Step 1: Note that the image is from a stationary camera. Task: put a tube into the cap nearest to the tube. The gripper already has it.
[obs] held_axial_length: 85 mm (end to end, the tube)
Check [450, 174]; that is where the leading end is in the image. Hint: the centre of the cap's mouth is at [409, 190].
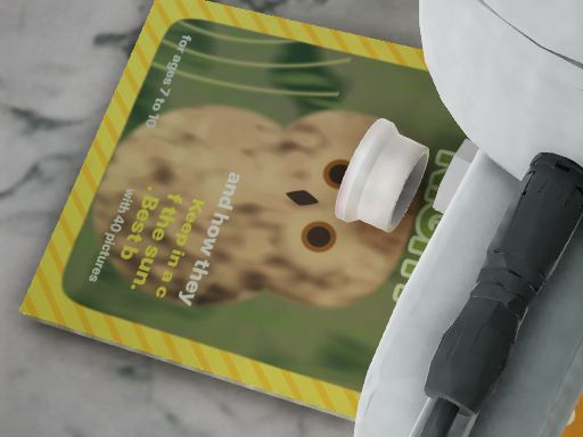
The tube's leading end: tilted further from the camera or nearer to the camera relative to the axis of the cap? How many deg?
0 degrees

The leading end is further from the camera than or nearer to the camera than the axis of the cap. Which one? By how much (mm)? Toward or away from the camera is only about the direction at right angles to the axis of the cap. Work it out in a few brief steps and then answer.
Leading end at [450, 174], cap at [409, 190]
Gap along the axis ≈ 10.8 mm
Pushed straight in, it lands at [417, 159]
Its miss has a component of 5.4 px nearer to the camera
Scale that way ≈ 0.54 px/mm
Offset = 5.4 / 0.54 = 10.0 mm
Answer: 10.0 mm nearer
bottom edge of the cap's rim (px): [391, 228]
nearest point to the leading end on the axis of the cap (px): [441, 205]
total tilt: 0 degrees
